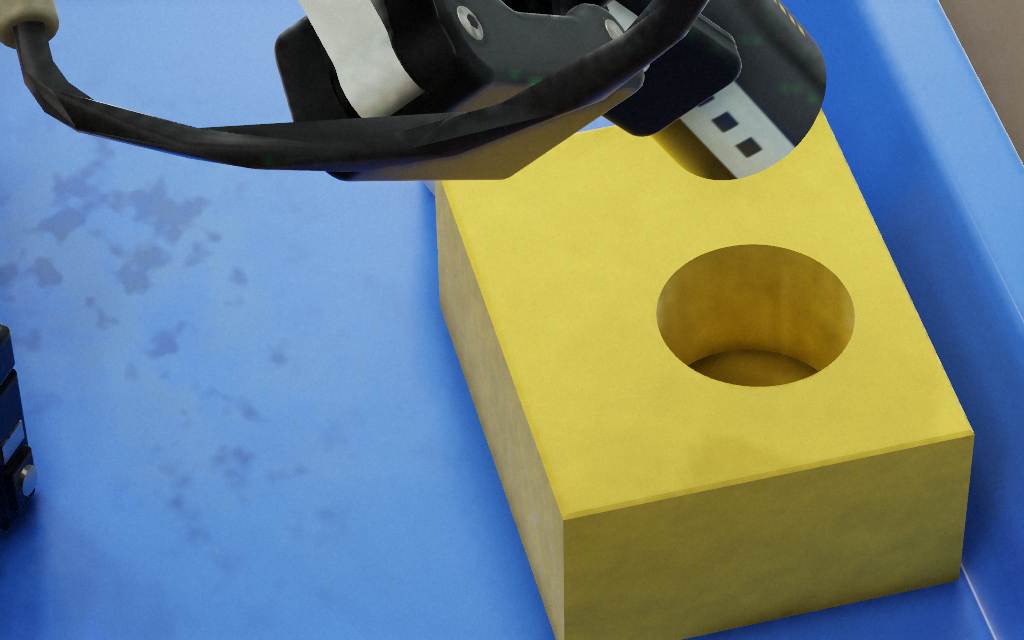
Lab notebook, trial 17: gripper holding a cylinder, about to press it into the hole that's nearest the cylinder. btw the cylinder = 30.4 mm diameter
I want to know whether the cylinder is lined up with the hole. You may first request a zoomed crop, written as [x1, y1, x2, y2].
[400, 0, 960, 560]
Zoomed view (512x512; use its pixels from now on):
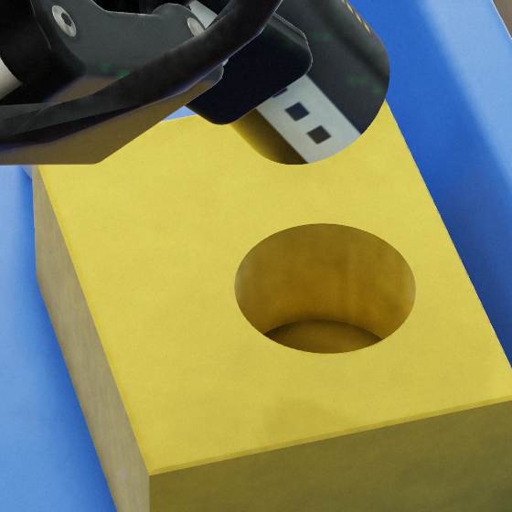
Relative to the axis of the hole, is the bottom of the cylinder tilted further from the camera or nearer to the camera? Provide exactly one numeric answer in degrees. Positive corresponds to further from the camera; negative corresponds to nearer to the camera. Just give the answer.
18
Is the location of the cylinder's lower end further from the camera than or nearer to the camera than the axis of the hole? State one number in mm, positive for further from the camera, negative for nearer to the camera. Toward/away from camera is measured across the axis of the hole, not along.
9.9
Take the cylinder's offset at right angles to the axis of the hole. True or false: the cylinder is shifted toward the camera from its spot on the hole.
False
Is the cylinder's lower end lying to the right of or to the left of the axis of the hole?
left
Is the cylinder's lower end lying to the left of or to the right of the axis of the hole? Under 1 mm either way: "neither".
left
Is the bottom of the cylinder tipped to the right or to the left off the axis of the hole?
right
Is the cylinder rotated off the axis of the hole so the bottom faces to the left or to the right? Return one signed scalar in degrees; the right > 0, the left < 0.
26
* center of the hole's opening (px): (325, 287)
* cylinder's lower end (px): (315, 92)
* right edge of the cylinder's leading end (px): (392, 76)
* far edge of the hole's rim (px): (327, 223)
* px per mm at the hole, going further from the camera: 3.8
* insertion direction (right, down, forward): [0.02, 0.69, 0.72]
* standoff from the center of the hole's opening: 40.4 mm
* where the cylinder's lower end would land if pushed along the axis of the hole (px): (309, 249)
